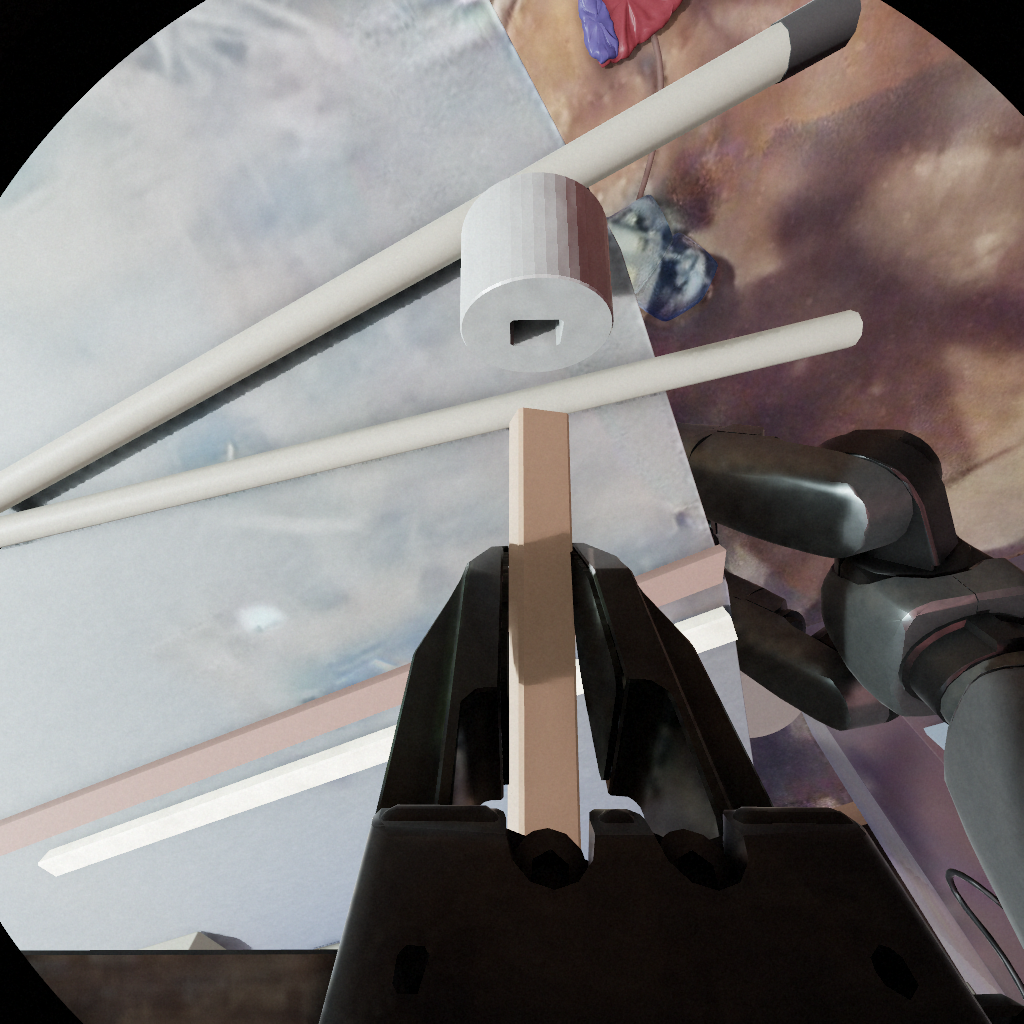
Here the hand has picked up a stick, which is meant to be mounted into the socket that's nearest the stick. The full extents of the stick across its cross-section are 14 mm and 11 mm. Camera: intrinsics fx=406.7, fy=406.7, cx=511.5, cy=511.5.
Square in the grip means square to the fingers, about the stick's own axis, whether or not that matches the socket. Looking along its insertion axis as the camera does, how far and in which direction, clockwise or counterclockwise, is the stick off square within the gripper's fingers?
It's 15° clockwise off square in the fingers.
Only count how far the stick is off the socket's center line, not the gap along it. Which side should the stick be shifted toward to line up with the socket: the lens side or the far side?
the far side
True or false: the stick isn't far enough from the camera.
True
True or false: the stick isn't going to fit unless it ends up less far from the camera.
False
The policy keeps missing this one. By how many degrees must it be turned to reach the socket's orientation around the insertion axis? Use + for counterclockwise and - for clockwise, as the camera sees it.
16°
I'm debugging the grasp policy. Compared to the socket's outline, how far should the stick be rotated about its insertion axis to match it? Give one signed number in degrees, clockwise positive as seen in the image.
-16°
